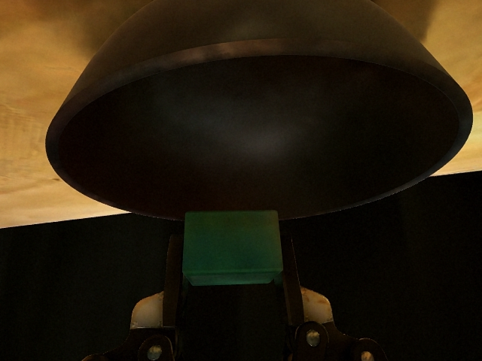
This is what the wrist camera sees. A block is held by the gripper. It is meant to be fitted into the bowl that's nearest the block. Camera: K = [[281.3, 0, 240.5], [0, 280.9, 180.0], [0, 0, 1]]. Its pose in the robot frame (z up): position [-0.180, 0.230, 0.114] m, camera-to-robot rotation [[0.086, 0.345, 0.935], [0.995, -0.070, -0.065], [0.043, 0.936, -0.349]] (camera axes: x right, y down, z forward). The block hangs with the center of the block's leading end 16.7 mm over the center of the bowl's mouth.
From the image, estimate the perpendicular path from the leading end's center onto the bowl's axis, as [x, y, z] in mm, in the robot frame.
[-6.5, 13.1, 0.0]

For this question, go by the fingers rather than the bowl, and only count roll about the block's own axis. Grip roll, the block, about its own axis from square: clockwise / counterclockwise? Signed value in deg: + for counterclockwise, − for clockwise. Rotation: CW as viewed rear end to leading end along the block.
-1

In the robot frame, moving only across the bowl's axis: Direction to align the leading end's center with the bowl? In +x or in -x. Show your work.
Move right ≈ 12.7 mm, along [0.07, 1.00, 0.00]
Move away from the camera ≈ -7.4 mm, along [1.00, -0.07, 0.00]
x: 12.7 × 0.07 + -7.4 × 1.0 = -6.5 mm
So: -x

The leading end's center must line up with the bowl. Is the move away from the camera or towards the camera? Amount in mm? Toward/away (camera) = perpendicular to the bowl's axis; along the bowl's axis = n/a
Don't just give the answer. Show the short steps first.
Leading end at (230, 223), bowl at (255, 185)
Gap along the axis ≈ 16.7 mm
Pushed straight in, it lands at (229, 191)
Its miss has a component of 4.8 px away from the camera
Scale that way ≈ 0.65 px/mm
Offset = 4.8 / 0.65 = 7.4 mm
So: towards, 7.4 mm

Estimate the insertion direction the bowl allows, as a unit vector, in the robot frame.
[0.00, 0.00, -1.00]

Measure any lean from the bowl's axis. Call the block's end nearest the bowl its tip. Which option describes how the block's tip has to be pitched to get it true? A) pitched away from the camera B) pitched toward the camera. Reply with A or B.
B
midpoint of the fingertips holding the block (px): (230, 234)
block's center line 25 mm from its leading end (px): (232, 277)
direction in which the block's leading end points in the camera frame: [-0.04, -0.89, 0.46]
